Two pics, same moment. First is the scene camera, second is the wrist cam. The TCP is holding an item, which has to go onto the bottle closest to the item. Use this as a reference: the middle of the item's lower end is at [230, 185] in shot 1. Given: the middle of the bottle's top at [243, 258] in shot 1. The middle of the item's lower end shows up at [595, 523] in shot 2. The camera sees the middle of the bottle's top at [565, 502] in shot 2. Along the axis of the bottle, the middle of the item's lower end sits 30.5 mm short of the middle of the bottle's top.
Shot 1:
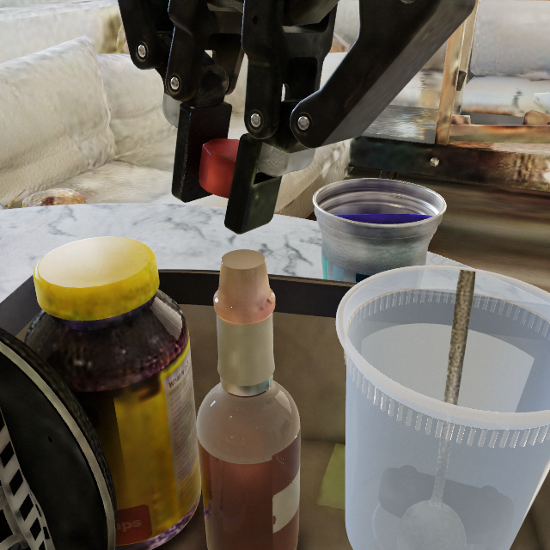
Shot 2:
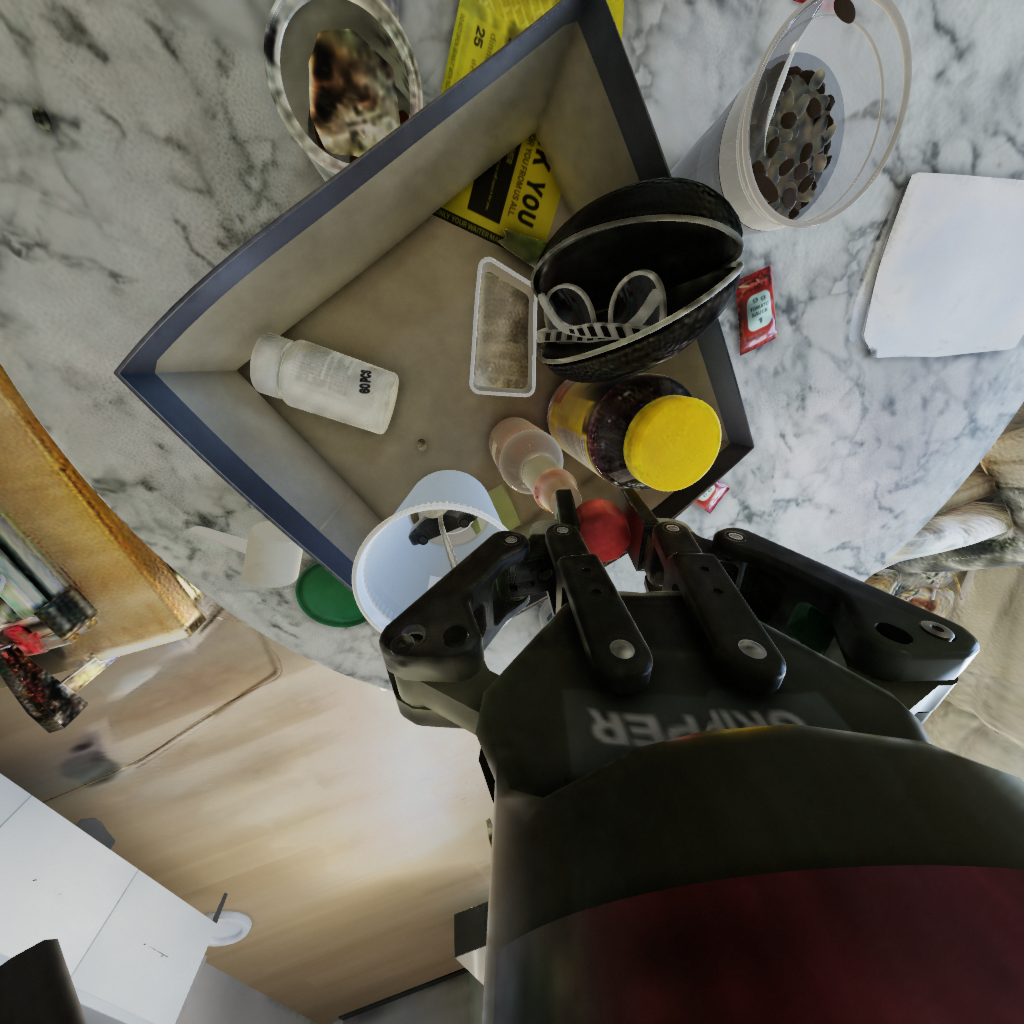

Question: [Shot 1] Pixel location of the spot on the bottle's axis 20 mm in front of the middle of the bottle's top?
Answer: [241, 213]

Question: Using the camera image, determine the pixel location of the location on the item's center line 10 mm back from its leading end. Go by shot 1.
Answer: [234, 161]

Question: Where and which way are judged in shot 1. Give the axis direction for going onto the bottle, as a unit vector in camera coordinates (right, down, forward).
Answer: [0.00, 0.88, 0.48]

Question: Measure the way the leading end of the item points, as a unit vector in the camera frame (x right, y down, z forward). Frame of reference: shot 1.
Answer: [-0.19, 0.83, 0.52]

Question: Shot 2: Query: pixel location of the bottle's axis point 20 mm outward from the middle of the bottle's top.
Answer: [577, 516]

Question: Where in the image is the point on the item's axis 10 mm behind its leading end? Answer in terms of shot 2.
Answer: [600, 534]

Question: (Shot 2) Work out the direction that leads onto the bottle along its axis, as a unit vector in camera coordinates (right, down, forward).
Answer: [-0.15, -0.37, 0.92]

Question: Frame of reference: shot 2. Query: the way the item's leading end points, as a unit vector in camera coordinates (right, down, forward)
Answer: [0.03, -0.45, 0.89]

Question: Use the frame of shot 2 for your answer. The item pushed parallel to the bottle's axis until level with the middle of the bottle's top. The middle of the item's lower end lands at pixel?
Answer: [574, 500]

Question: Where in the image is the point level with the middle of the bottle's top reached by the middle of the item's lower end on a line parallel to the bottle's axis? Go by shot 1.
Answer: [233, 255]

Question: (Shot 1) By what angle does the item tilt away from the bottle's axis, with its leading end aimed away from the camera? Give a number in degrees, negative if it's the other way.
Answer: 4

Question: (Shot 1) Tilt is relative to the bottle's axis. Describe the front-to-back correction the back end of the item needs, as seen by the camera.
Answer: Leaning away from the camera

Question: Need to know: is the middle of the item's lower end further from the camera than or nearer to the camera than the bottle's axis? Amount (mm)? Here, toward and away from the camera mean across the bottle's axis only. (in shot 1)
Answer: further, 3.2 mm

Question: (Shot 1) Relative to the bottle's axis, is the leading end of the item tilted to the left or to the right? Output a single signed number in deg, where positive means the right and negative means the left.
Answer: -11

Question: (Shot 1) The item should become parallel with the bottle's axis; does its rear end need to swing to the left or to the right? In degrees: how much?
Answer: left, 11°

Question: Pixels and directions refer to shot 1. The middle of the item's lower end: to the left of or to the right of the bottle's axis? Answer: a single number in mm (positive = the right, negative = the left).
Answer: -4.0

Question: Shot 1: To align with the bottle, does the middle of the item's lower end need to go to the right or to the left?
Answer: right

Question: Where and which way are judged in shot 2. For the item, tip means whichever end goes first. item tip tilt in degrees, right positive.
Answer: 10
